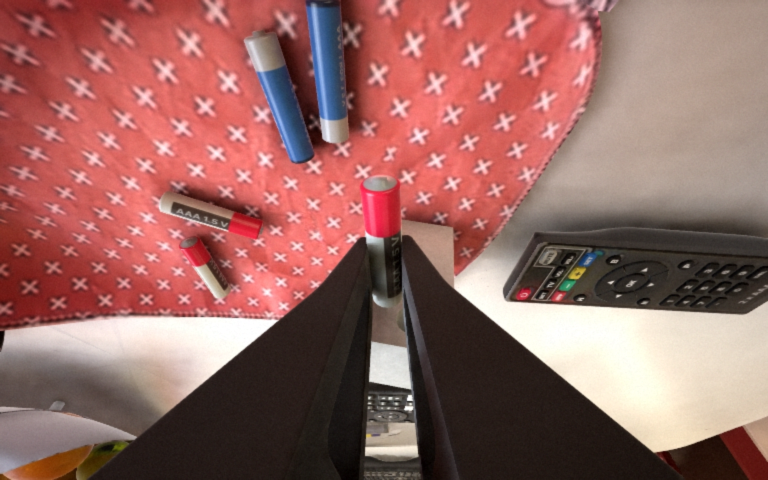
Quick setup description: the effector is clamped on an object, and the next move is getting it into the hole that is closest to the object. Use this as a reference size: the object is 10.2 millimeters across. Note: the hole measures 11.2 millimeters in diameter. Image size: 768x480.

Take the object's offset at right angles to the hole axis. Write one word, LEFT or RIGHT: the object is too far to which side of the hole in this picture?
LEFT
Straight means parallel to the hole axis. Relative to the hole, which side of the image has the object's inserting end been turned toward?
Right
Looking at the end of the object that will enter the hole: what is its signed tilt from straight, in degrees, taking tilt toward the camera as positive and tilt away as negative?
3°
